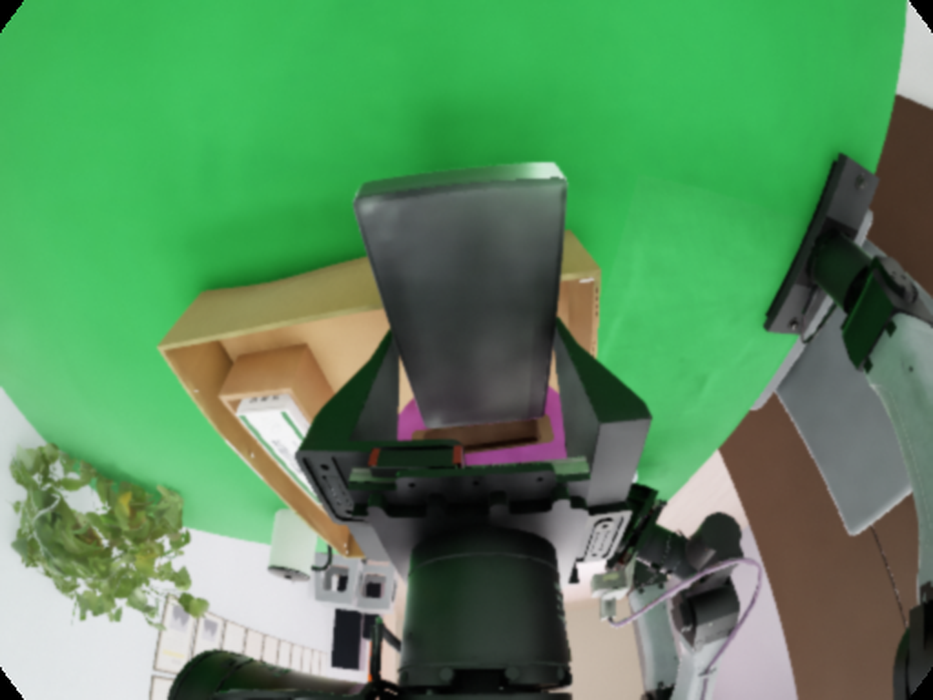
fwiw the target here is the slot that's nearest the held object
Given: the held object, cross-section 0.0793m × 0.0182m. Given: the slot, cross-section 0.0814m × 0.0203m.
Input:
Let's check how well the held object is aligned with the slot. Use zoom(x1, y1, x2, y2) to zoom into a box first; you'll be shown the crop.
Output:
zoom(250, 120, 690, 560)
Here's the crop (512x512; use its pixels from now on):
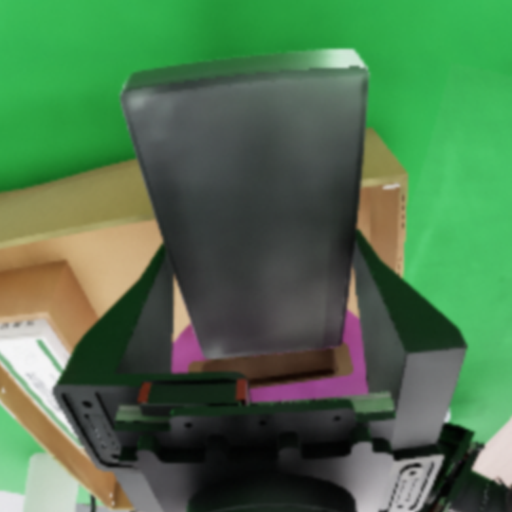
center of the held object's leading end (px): [271, 342]
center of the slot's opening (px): [268, 369]
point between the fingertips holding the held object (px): [263, 260]
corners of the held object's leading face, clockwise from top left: [205, 335], [336, 322], [341, 348], [204, 360]
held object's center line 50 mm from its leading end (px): [266, 287]
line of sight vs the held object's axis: 31.6 degrees
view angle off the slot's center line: 34.9 degrees
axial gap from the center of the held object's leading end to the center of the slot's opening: 18.5 mm
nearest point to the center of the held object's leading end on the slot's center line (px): [264, 350]
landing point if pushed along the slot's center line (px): [275, 360]

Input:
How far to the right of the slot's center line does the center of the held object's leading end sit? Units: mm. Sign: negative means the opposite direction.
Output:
+4.9

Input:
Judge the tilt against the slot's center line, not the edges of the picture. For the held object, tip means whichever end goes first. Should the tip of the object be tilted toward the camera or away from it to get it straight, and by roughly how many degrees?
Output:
Toward the camera, 6.6°

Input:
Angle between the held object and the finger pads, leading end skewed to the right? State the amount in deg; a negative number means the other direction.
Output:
+0.1

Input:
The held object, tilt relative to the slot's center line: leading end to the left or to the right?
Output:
left

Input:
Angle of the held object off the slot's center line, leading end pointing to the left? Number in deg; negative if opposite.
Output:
+2.2

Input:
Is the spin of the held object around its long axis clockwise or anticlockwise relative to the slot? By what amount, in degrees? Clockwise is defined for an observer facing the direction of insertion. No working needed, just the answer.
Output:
clockwise, 1.0 degrees

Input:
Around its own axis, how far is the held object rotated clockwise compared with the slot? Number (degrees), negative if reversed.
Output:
+1.0

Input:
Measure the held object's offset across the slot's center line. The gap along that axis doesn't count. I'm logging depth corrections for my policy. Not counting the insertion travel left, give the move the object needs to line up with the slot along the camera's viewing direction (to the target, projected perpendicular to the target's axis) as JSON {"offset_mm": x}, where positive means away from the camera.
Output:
{"offset_mm": -5.1}
